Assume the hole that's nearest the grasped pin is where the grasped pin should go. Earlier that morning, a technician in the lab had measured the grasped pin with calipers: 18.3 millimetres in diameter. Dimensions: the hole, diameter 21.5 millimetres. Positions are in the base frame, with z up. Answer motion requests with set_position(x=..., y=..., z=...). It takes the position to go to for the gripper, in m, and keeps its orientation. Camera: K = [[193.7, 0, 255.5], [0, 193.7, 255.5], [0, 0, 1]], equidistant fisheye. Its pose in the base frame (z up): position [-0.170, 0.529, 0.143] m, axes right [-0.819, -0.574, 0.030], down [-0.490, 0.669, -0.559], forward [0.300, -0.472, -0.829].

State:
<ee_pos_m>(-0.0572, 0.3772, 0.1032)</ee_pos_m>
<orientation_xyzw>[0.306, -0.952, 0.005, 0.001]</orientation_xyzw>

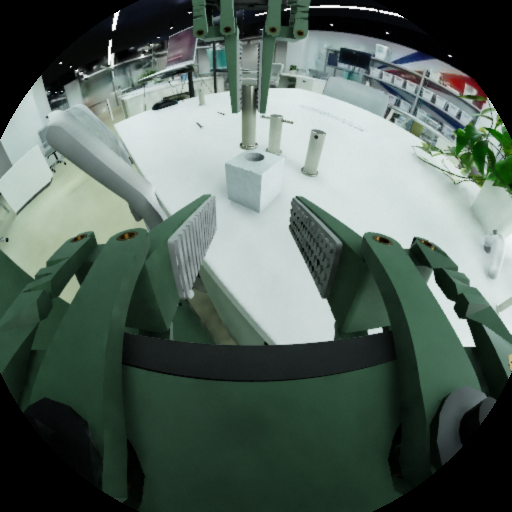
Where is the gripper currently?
(-0.0572, 0.3772, 0.1032)
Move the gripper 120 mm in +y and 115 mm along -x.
set_position(x=-0.1722, y=0.4972, z=0.1032)
